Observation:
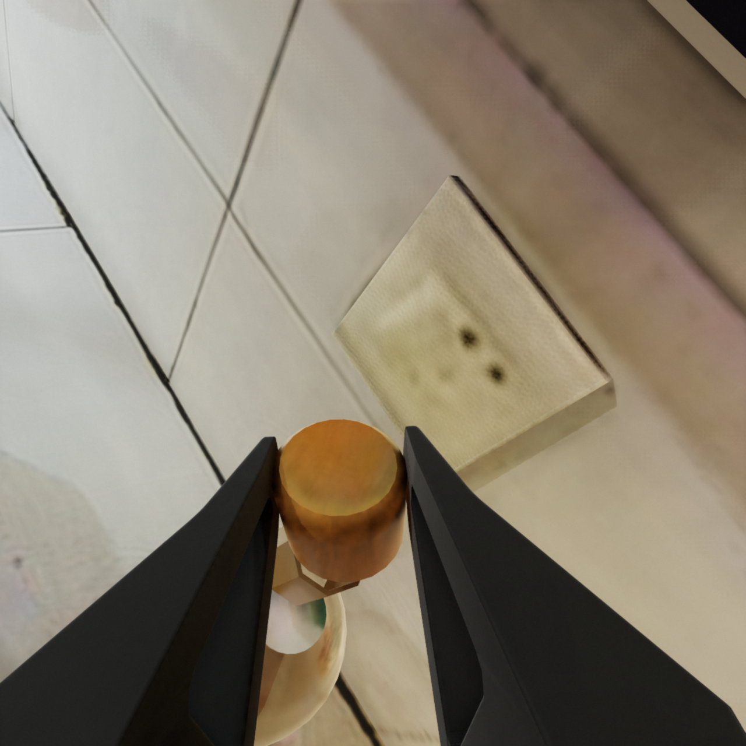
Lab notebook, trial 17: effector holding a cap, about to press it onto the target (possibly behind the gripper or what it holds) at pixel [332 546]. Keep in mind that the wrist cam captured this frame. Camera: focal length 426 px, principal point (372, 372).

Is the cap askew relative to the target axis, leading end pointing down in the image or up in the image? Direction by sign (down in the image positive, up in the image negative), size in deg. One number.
25
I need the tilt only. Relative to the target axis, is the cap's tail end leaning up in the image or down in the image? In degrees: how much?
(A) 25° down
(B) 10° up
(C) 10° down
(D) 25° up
D
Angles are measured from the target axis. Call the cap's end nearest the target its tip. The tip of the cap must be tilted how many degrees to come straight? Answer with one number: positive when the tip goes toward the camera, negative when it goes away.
+18°
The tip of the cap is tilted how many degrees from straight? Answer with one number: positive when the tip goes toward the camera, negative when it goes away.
-18°
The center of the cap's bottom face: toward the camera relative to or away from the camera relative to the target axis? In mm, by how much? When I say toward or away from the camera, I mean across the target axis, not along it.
Toward, 3.5 mm
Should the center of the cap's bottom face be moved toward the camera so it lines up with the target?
No
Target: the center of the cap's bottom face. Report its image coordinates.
(345, 522)
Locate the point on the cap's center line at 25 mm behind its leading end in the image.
(345, 471)
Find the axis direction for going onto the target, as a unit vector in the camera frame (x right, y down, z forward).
[-0.51, 0.50, 0.70]
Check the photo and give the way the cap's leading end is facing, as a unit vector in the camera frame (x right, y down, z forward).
[-0.04, 0.75, 0.67]
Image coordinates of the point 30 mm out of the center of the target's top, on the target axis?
(380, 523)
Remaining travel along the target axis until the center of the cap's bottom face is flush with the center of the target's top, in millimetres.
19.6 mm
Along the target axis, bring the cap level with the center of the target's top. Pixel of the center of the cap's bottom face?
(317, 538)
